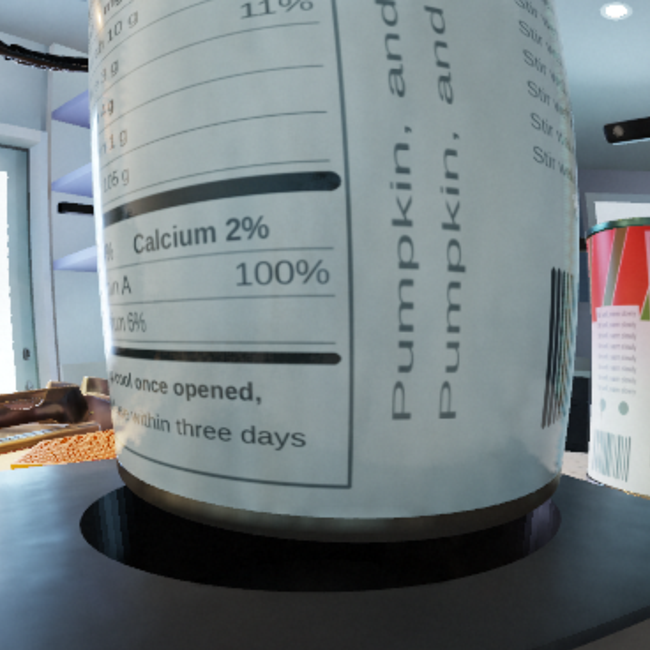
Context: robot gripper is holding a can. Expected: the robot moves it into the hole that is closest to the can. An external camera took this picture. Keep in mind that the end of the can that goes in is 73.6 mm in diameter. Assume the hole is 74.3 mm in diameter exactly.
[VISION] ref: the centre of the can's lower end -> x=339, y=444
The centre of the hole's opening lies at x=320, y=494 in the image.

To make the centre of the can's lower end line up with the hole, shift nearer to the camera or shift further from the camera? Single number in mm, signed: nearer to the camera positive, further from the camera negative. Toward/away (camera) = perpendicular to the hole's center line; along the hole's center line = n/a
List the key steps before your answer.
Lower end at x=339, y=444, hole at x=320, y=494
Gap along the axis ≈ 6.7 mm
Pushed straight in, it lands at x=339, y=483
Its miss has a component of 10.9 px further from the camera
Scale that way ≈ 1.42 px/mm
Offset = 10.9 / 1.42 = 7.7 mm
Answer: +7.7
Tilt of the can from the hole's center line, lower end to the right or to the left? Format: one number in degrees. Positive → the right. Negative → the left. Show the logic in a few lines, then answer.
Lower end at x=339, y=444
50 mm back along its center line: x=333, y=143
If it were straight, that would be at x=323, y=155
The difference has a component of 9.5 px to the right
At about 6.16 px/mm, that's 9.5 / 6.16 = 1.5 mm
Its top leans asin(1.5 / 50) = 2° that way, so its lower end points to the left
Answer: -2
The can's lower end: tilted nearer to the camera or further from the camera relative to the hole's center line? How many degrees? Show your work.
If it were straight, the can would be seen about 81° from end-on
It's seen about 73° from end-on
Its top leans 81 - 73 = 8° nearer to the camera, so its lower end points further from the camera
Answer: 8° further
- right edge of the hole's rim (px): x=543, y=493
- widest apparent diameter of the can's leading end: 439 px
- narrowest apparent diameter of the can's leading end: 145 px
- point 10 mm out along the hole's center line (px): x=318, y=431
